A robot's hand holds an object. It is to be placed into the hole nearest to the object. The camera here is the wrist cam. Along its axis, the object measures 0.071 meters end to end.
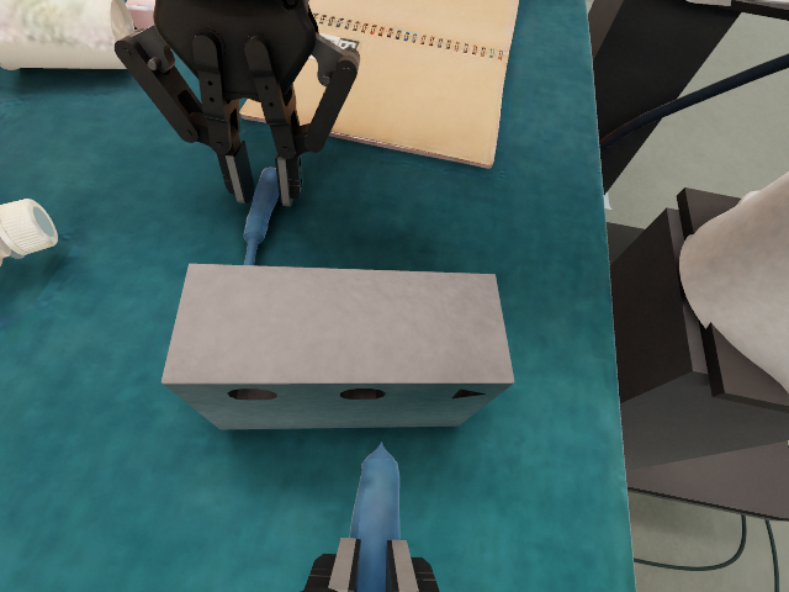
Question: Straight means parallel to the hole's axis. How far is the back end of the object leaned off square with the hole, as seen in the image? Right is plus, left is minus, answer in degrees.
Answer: -6°
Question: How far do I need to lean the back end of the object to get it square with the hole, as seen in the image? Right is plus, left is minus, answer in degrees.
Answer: 6°
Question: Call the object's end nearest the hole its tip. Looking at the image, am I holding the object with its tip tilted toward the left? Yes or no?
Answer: No
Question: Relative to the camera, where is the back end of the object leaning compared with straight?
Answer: Toward the camera
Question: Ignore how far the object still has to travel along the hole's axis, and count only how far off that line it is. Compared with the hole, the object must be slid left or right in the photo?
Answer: Left
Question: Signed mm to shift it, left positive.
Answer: 7.2 mm
